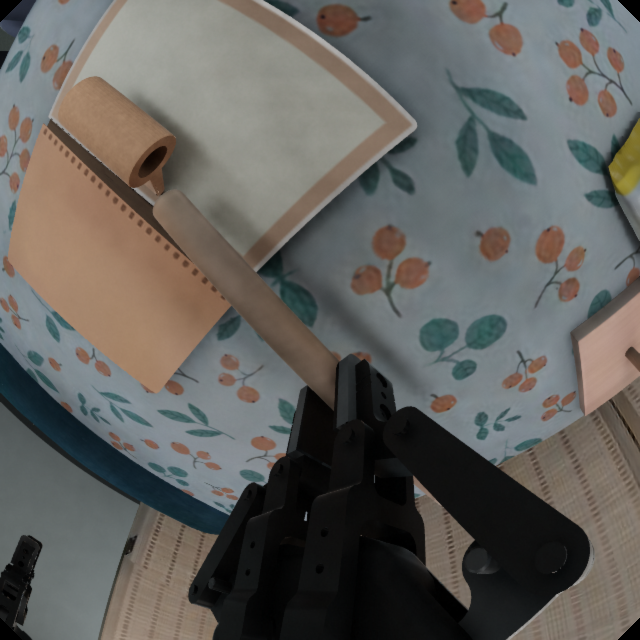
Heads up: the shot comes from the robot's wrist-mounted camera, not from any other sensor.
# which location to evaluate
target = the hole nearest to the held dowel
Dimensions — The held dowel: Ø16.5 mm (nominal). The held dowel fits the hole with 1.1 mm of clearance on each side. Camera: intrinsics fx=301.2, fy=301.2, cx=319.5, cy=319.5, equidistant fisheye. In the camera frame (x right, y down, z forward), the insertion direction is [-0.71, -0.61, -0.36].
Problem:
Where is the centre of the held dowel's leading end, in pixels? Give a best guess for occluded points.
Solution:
[163, 199]
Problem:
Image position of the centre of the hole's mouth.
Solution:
[152, 162]
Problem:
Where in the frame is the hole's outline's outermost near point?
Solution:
[147, 156]
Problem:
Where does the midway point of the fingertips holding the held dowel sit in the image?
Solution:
[340, 394]
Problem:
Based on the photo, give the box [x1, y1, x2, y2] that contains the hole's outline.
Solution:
[138, 145, 167, 177]
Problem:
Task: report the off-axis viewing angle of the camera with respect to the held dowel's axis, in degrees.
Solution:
59
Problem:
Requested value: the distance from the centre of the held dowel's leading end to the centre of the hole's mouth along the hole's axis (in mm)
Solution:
18.6
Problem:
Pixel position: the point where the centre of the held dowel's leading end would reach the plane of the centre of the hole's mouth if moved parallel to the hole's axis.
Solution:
[136, 175]
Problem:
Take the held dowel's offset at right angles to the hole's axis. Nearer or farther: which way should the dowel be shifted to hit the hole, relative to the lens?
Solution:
Farther
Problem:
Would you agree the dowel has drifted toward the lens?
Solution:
Yes
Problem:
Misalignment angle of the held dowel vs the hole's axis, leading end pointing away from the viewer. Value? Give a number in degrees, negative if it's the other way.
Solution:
15
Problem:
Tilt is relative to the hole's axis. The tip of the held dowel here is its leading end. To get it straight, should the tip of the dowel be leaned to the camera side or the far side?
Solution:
Lean it 15° to the camera side.
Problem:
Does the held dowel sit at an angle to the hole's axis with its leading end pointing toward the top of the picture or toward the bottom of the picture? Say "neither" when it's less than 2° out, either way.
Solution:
Up
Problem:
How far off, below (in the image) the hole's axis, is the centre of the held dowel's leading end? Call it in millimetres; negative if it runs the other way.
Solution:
9.5
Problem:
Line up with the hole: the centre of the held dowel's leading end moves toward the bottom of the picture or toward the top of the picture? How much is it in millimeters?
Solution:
9.5 mm up
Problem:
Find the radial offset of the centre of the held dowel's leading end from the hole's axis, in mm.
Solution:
10.5
